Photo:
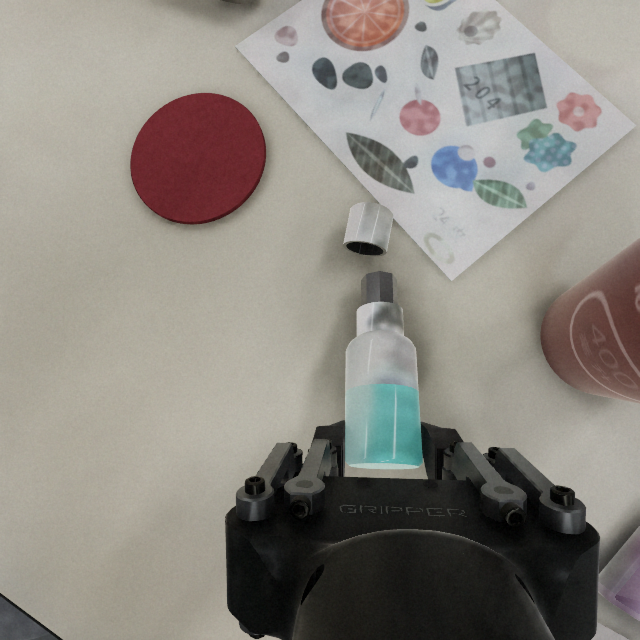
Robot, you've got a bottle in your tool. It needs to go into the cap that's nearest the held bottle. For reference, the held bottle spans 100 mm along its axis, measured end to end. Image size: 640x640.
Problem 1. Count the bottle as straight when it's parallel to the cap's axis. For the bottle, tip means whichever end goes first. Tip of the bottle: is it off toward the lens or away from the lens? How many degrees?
Away from the lens, 15°

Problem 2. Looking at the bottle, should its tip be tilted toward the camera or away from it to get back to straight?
toward

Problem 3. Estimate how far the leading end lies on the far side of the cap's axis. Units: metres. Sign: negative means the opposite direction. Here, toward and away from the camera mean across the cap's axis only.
0.0026

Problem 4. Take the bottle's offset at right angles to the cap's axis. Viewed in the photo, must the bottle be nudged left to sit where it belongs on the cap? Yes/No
Yes

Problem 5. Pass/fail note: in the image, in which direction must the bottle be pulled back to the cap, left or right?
Left

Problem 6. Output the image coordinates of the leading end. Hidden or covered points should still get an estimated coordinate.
(378, 279)

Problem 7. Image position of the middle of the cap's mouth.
(364, 248)

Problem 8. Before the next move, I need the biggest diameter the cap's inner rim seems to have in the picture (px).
38

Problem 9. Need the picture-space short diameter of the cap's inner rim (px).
12

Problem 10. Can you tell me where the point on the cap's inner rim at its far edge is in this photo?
(364, 254)

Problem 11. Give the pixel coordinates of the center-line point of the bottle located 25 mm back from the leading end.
(379, 320)

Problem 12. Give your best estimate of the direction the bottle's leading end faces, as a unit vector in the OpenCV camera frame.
[0.03, -0.92, 0.40]

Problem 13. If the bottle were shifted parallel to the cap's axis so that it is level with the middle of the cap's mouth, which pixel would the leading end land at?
(383, 253)
